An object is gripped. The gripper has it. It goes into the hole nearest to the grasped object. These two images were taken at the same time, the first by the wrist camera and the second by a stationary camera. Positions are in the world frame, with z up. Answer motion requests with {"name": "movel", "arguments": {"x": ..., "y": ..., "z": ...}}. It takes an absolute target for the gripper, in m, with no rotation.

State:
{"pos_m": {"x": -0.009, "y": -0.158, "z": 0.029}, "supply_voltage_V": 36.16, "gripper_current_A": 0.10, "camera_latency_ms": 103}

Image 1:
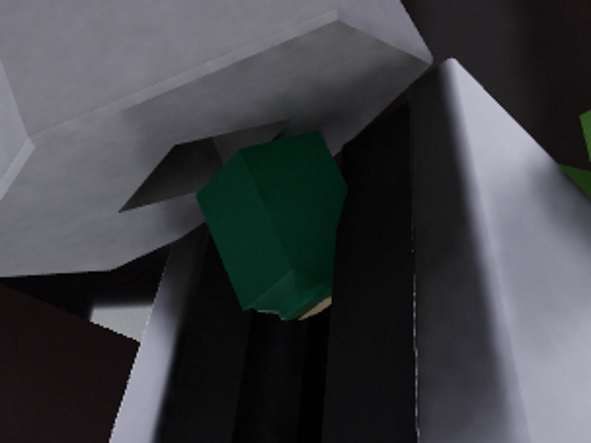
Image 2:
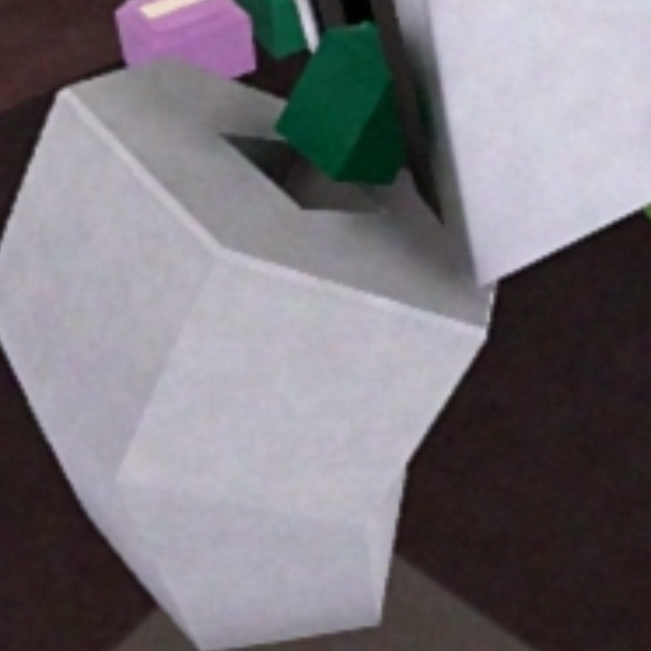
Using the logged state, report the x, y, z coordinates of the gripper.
{"x": -0.009, "y": -0.158, "z": 0.029}
